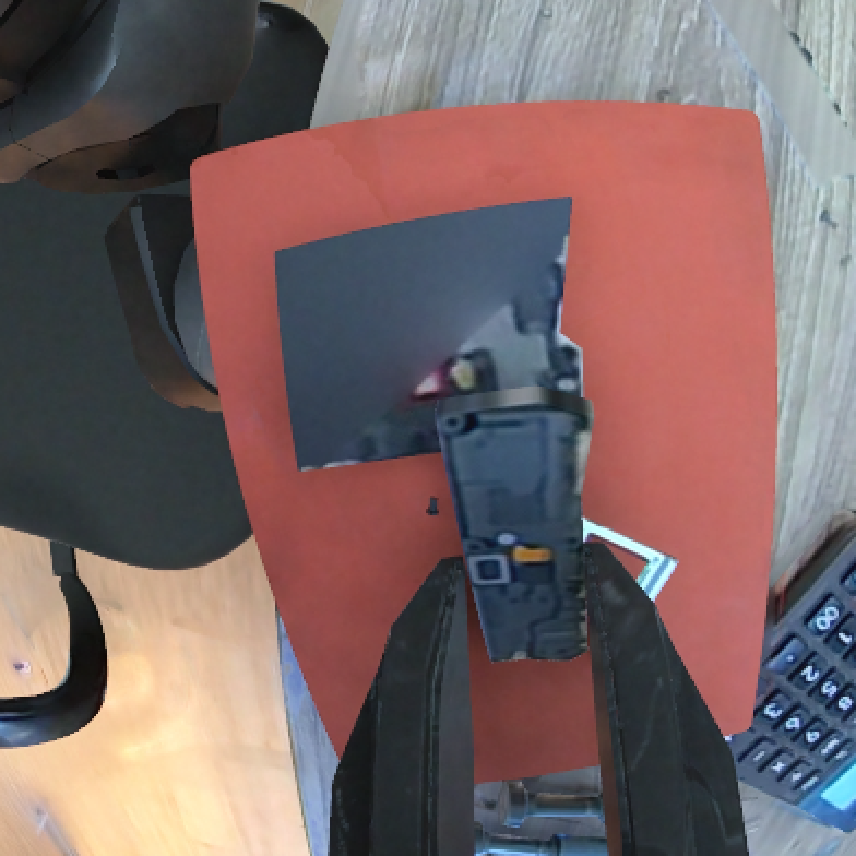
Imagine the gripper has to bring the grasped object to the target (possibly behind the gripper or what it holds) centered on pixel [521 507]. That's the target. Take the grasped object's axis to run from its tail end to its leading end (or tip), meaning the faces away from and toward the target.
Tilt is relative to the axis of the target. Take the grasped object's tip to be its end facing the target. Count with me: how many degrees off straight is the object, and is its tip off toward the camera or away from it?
23 degrees, toward the camera.
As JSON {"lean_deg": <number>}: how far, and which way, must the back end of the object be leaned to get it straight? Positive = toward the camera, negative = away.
{"lean_deg": 23}
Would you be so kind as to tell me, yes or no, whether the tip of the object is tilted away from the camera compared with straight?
No
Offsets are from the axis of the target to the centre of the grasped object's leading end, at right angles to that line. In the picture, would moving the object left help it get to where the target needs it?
No
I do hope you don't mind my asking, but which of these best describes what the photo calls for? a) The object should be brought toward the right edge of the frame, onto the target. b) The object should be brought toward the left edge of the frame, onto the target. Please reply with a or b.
a
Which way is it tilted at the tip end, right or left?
right
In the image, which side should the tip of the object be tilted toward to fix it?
Left
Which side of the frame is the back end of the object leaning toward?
Left
